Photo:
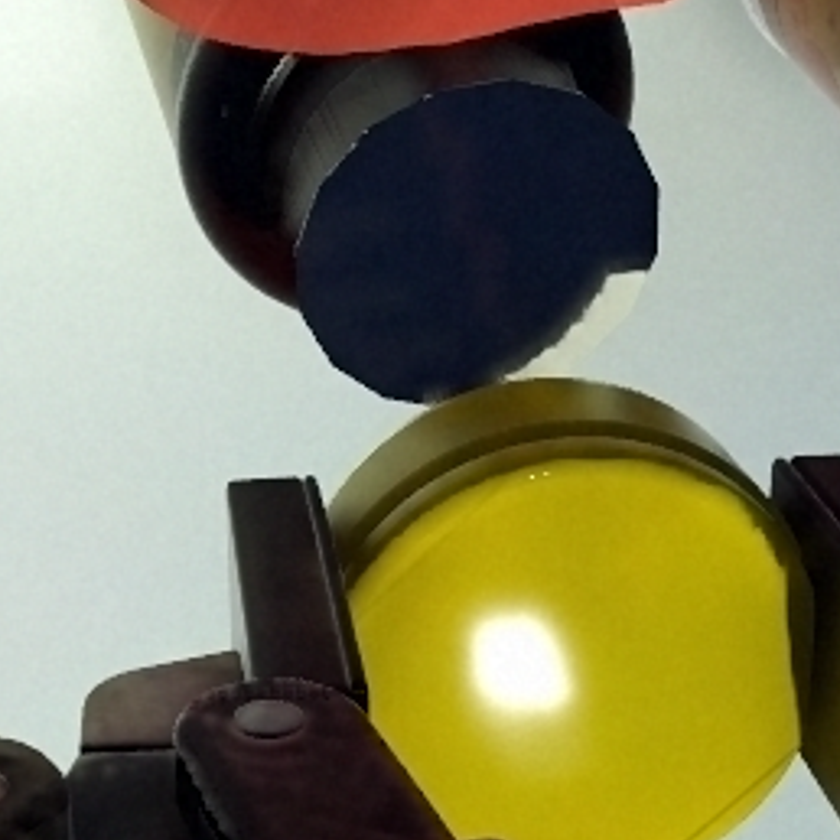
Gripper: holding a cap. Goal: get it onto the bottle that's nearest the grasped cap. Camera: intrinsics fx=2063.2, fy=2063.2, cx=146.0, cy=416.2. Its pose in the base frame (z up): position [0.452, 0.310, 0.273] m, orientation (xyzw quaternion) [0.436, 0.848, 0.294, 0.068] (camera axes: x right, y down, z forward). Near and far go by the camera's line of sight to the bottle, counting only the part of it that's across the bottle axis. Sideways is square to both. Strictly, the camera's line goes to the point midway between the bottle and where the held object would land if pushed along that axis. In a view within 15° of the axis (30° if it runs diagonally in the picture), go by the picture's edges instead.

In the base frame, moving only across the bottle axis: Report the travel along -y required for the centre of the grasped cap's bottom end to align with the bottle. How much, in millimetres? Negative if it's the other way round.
2.8
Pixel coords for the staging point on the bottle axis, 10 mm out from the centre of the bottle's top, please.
(508, 306)
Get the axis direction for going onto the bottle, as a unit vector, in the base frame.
[0.00, 0.00, -1.00]
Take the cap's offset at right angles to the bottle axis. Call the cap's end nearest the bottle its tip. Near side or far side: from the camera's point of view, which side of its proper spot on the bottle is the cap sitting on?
Far side
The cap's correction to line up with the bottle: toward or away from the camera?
Toward
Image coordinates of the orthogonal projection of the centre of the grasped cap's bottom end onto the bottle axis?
(608, 486)
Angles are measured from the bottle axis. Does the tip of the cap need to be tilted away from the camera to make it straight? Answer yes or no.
no
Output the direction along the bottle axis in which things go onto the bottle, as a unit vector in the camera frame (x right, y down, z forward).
[-0.14, -0.56, 0.82]
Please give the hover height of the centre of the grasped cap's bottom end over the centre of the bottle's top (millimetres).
38.4 mm
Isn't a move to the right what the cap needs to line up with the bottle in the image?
Yes
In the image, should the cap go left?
No
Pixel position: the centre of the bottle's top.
(479, 252)
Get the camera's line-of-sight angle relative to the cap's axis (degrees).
30 degrees
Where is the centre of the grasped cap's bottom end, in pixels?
(534, 598)
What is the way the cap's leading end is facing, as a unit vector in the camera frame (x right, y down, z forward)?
[-0.03, -0.38, 0.92]
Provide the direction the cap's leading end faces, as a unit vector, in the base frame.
[0.09, 0.21, -0.97]
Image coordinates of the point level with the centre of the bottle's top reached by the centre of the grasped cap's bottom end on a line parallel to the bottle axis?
(419, 353)
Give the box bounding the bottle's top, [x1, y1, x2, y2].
[294, 80, 660, 408]
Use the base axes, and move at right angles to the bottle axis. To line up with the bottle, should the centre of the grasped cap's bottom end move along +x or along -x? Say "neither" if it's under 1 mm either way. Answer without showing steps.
-x
